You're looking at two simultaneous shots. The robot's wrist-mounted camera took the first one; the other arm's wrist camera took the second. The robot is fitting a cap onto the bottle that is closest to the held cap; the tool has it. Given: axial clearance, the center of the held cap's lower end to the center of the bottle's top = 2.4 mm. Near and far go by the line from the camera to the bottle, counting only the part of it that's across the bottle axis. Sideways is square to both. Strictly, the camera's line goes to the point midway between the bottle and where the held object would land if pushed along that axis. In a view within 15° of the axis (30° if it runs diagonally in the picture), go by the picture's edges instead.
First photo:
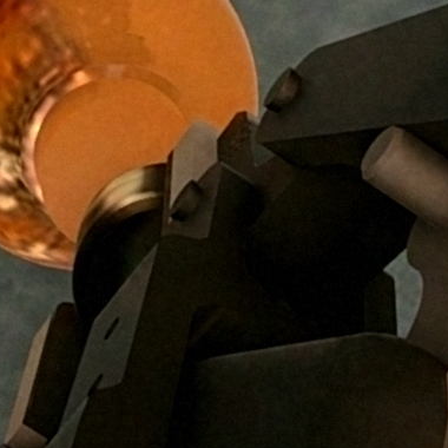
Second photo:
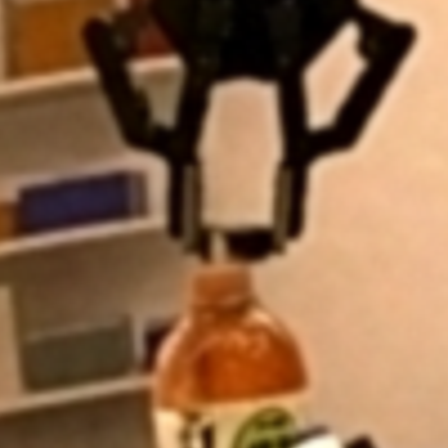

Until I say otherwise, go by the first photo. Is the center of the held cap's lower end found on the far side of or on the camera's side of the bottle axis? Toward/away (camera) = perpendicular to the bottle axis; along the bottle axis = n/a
far side

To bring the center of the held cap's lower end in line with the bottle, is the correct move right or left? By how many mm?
left, 2.1 mm

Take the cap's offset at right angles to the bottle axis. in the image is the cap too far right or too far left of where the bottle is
too far right

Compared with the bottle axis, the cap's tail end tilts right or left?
left

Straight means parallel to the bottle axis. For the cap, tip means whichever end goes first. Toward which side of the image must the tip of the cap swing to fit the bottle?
Left

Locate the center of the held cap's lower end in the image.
(172, 250)

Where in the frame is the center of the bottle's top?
(122, 178)

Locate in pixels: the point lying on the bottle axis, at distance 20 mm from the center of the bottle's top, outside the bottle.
(143, 223)

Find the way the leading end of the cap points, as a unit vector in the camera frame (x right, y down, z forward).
[0.04, -0.34, 0.94]

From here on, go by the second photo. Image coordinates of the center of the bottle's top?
(220, 269)

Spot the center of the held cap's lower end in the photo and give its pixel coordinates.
(234, 260)

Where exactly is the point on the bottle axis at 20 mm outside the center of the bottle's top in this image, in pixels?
(217, 221)

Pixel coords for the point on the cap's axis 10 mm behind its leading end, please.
(235, 237)

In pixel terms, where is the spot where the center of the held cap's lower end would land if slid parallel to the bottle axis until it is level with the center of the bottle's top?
(235, 265)

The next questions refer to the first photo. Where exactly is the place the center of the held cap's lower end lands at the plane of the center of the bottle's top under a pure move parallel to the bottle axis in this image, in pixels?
(169, 245)
